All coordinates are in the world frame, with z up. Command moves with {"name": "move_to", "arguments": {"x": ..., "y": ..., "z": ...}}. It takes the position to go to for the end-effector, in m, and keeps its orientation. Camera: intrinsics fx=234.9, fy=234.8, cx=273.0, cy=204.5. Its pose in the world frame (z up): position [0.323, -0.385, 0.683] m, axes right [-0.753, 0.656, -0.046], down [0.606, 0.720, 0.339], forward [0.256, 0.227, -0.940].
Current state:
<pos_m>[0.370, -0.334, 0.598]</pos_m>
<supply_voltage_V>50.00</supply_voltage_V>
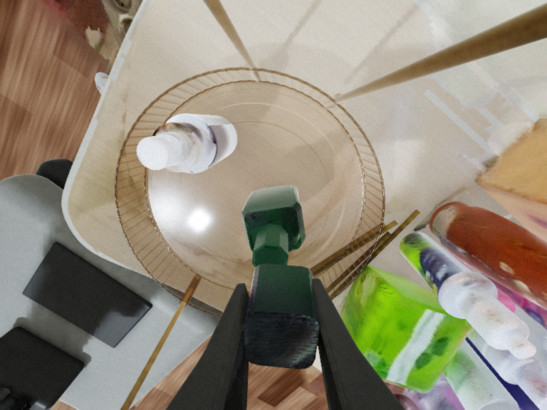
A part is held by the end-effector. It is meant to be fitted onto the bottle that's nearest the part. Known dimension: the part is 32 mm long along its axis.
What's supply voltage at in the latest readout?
50.00 V
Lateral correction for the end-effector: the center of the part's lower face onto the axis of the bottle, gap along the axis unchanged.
{"name": "move_to", "arguments": {"x": 0.376, "y": -0.339, "z": 0.598}}
